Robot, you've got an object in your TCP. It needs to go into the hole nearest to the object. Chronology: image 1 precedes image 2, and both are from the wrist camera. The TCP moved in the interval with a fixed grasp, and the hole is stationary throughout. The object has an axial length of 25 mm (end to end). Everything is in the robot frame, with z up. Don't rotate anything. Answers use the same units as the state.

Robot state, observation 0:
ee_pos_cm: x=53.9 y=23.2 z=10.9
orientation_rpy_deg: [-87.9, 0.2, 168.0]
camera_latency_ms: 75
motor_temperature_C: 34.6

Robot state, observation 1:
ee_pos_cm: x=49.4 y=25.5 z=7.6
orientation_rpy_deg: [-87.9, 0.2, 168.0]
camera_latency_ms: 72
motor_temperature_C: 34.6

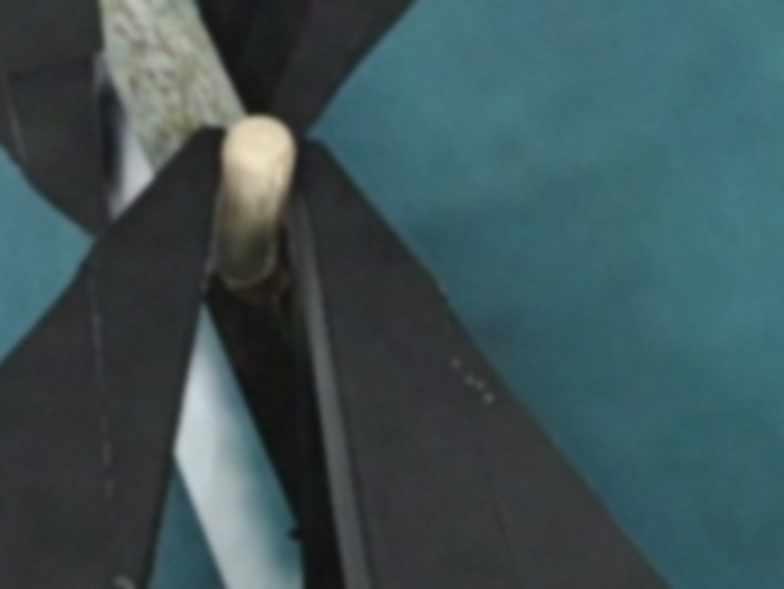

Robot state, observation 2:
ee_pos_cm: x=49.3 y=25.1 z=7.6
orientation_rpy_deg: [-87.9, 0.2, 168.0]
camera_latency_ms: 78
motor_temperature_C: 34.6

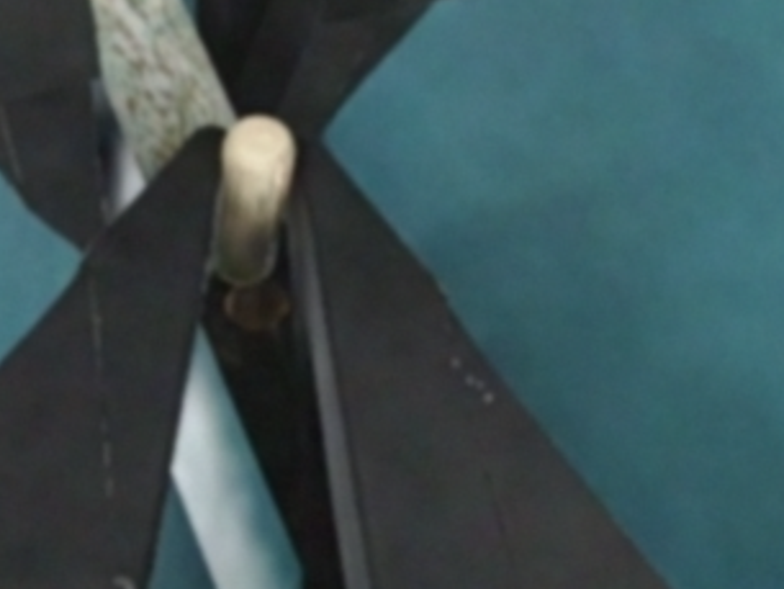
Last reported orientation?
[-87.9, 0.2, 168.0]
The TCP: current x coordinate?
49.3 cm
